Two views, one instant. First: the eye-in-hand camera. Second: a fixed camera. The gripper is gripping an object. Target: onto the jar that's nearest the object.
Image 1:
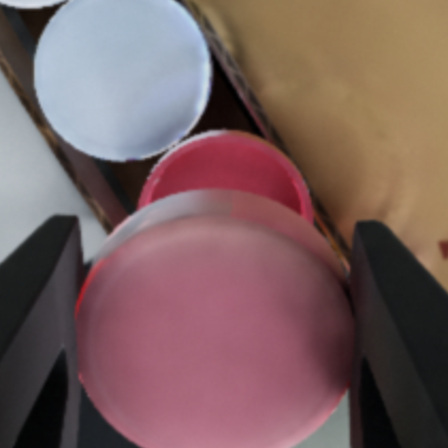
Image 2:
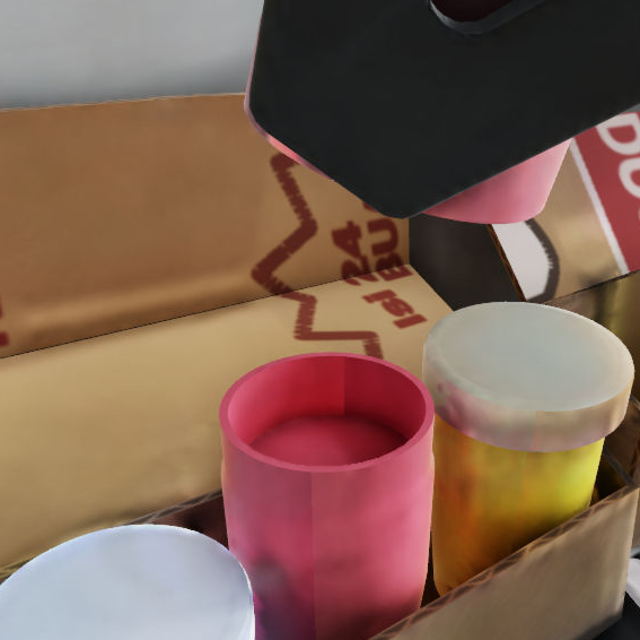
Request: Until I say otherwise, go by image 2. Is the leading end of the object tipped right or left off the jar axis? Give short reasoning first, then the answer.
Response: Leading end at [401, 152]
10 mm back along its center line: [431, 51]
If it were straight, that would be at [404, 45]
The difference has a component of 26.7 px right
At about 10.82 px/mm, that's 26.7 / 10.82 = 2.5 mm
Its rear end leans asin(2.5 / 10) = 14° that way, so its leading end points left
Final answer: Left
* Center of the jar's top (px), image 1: [224, 223]
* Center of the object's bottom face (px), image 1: [216, 314]
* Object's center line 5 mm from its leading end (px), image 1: [215, 333]
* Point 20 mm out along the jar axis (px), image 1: [224, 239]
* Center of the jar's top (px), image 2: [329, 405]
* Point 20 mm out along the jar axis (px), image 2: [326, 249]
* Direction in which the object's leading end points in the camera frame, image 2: [-0.35, 0.80, 0.48]
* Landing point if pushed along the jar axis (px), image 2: [392, 409]
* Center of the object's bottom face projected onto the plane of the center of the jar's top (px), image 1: [219, 275]
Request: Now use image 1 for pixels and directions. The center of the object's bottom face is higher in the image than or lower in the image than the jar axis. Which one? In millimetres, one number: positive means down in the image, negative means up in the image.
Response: +7.4
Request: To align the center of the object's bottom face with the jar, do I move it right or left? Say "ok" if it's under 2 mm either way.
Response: ok
